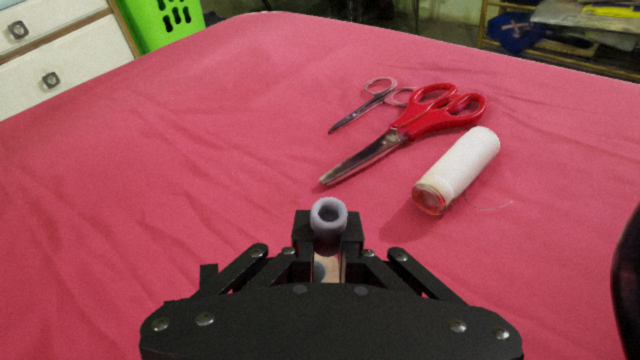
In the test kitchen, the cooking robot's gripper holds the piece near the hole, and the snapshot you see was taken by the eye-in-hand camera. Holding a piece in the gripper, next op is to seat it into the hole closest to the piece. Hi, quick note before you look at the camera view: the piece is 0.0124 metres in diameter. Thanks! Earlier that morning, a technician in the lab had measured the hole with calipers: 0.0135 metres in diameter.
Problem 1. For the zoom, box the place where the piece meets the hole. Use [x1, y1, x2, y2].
[240, 130, 410, 300]
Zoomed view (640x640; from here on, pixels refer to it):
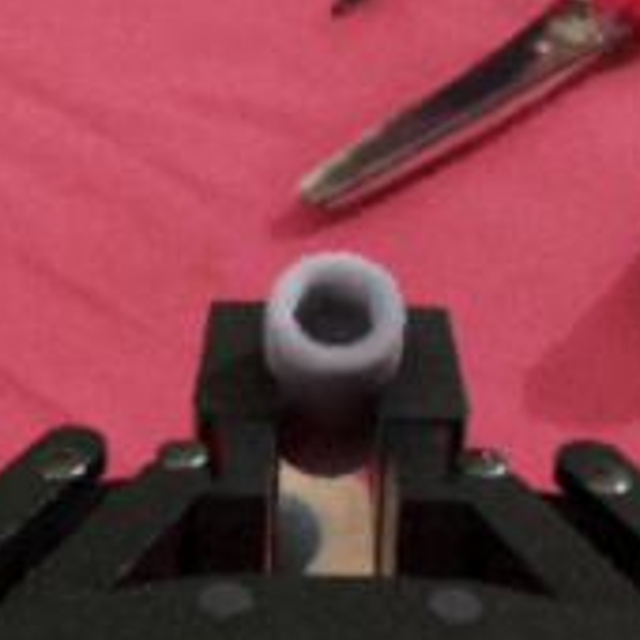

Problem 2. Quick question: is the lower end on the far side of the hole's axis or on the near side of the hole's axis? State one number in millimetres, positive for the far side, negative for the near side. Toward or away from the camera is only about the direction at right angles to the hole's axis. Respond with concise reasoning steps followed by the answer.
Lower end at (326, 423), hole at (259, 540)
Gap along the axis ≈ 18.0 mm
Pushed straight in, it lands at (347, 536)
Its miss has a component of 15.1 px to the near side
Scale that way ≈ 7.33 px/mm
Offset = 15.1 / 7.33 = 2.1 mm
Answer: -2.1

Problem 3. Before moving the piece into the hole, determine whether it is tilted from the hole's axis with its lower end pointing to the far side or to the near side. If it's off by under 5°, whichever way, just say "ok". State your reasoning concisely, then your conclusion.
If it were straight, the piece would be seen about 43° from end-on
It's seen about 24° from end-on
Its back end leans 43 - 24 = 19° to the near side, so its lower end points to the far side
Answer: Far side

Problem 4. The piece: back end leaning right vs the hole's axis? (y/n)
Yes

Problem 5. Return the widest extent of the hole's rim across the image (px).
123

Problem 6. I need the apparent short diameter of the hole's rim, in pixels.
97

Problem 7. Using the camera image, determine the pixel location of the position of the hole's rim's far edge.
(251, 493)

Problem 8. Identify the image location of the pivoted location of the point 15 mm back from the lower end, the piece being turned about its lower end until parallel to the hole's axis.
(306, 316)
